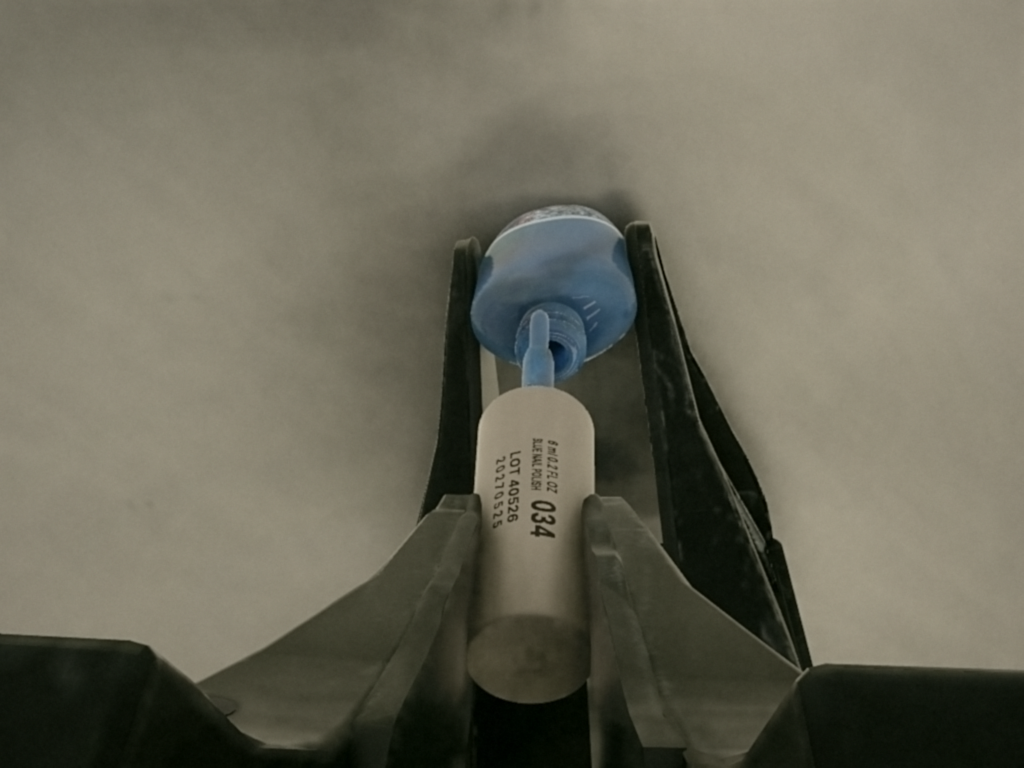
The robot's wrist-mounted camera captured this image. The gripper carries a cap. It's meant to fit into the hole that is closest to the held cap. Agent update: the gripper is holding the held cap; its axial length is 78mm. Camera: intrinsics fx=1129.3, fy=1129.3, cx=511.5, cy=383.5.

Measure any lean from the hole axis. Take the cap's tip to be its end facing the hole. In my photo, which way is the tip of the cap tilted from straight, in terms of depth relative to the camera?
Toward the camera
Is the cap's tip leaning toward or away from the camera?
It's leaning toward the camera.
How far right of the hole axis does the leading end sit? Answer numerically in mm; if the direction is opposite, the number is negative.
-2.2
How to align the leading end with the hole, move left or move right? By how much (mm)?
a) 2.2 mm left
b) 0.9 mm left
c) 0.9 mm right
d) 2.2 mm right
d
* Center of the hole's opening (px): [549, 357]
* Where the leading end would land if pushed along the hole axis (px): [540, 305]
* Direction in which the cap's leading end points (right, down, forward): [0.04, -0.56, 0.83]
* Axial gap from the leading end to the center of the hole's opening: 3.3 mm
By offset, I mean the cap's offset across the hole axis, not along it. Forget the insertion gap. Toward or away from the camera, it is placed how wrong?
Too much toward the camera
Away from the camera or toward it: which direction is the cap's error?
Toward the camera.
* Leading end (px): [539, 313]
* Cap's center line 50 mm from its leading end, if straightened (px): [529, 471]
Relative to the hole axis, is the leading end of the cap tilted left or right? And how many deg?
Left, 1°
